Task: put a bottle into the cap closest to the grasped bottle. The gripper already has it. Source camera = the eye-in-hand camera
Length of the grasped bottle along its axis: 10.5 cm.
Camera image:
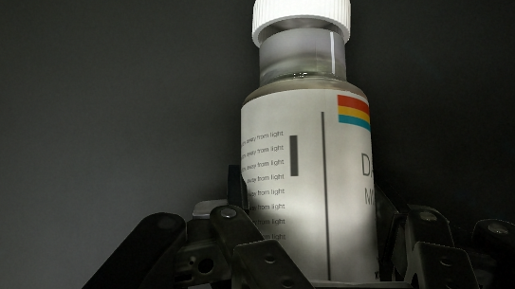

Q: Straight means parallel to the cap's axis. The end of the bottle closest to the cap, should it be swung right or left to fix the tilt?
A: It should be swung right.
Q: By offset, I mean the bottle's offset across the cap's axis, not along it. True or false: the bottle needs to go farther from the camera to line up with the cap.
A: False
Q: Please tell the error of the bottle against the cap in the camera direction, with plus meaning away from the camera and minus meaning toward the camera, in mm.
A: +1.9 mm
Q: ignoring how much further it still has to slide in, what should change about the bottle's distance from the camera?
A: make it closer
